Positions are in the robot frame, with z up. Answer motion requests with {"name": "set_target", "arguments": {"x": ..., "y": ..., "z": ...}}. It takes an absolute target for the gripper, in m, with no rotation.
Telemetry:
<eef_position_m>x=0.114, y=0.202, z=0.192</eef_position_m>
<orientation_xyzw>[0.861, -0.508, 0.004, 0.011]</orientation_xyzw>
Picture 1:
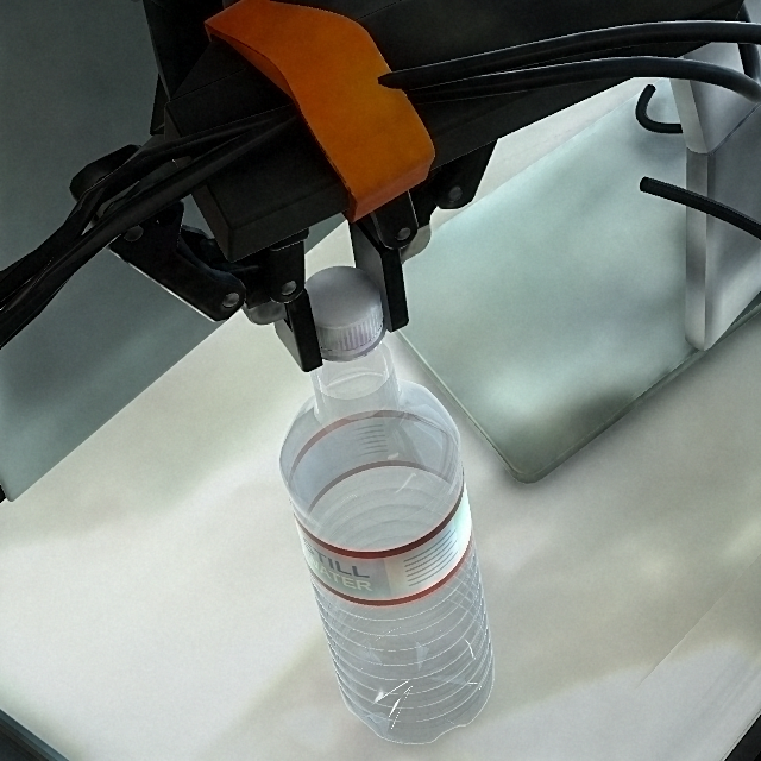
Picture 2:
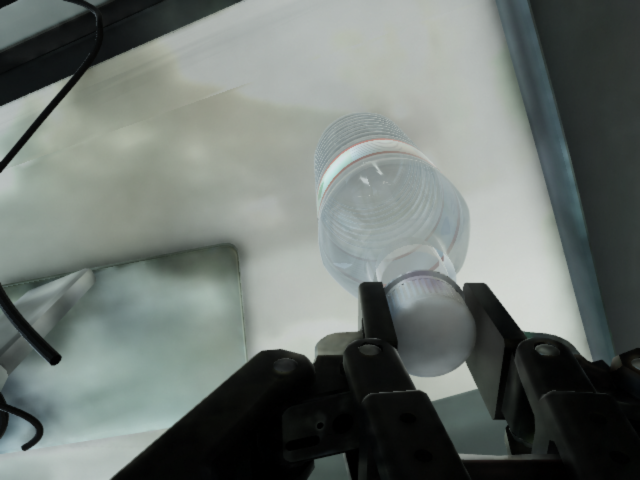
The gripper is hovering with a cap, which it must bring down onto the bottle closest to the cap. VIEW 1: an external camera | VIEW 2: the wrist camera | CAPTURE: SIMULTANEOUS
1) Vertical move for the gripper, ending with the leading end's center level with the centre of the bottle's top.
{"name": "set_target", "arguments": {"x": 0.114, "y": 0.202, "z": 0.176}}
